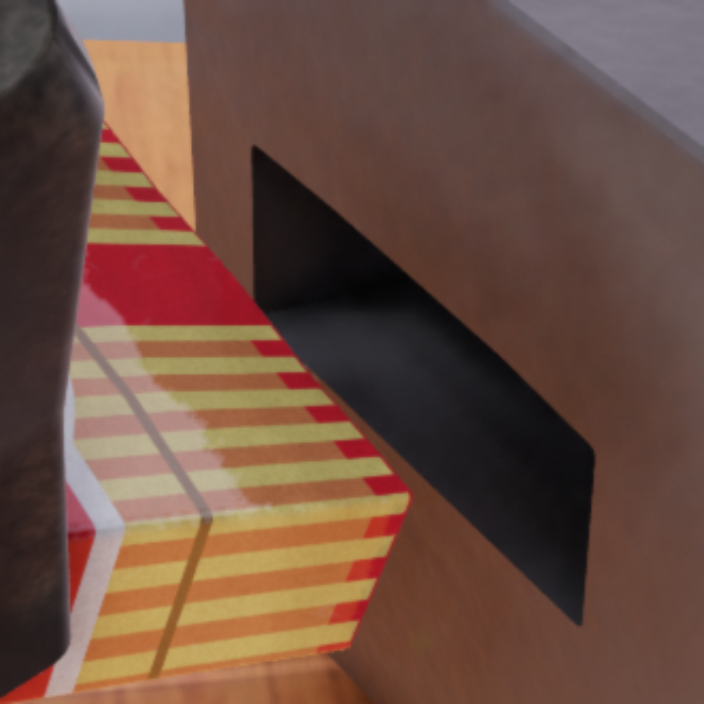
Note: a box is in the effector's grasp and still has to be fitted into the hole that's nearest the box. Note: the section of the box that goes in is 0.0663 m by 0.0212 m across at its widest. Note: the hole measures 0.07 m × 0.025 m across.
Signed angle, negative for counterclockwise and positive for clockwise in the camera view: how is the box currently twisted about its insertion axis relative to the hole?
9°
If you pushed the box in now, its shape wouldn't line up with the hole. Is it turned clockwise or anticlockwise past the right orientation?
It's turned clockwise past it.
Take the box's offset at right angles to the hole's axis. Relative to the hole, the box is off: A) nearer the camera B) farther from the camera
A
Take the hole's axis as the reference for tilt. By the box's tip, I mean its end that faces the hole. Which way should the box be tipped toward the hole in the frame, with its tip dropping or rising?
rising
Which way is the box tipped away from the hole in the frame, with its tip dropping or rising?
dropping
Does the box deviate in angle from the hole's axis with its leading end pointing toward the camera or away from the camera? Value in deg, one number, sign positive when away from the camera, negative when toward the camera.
11
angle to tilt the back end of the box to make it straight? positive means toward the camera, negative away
-11°
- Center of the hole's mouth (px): (409,372)
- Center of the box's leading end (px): (218,363)
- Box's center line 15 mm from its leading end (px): (80,369)
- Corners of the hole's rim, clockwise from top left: (248,133), (597,442), (581,630), (255,316)
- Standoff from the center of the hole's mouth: 23.3 mm
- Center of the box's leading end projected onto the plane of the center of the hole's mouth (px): (419,311)
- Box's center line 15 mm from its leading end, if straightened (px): (75,400)
